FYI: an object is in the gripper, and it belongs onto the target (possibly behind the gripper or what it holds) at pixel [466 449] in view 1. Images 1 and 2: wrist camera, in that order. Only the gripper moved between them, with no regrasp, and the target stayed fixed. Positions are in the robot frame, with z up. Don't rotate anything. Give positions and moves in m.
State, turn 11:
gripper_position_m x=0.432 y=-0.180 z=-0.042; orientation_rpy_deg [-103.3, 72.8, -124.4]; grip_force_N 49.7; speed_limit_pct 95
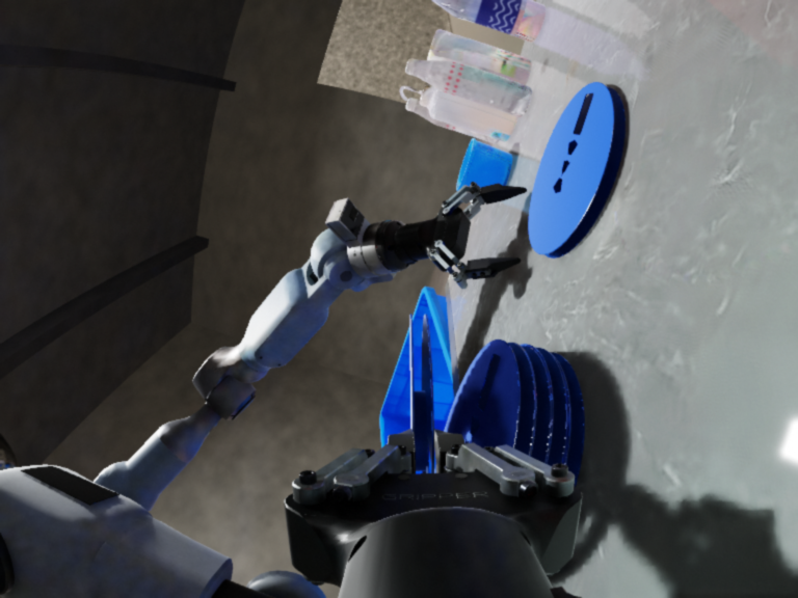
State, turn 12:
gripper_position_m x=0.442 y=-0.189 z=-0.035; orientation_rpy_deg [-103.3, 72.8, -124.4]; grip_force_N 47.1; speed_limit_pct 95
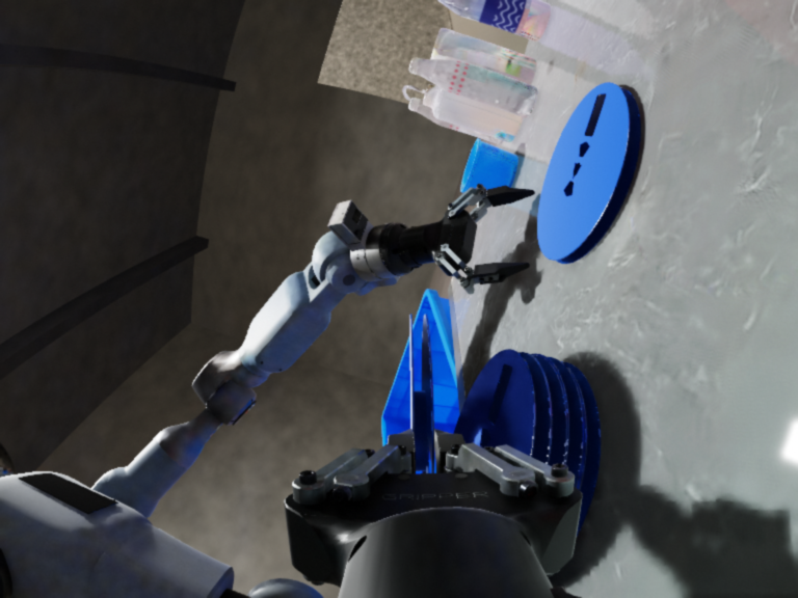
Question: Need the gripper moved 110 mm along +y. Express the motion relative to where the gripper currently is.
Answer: x=0.000 y=0.110 z=0.000
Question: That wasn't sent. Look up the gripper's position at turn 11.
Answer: x=0.432 y=-0.180 z=-0.042
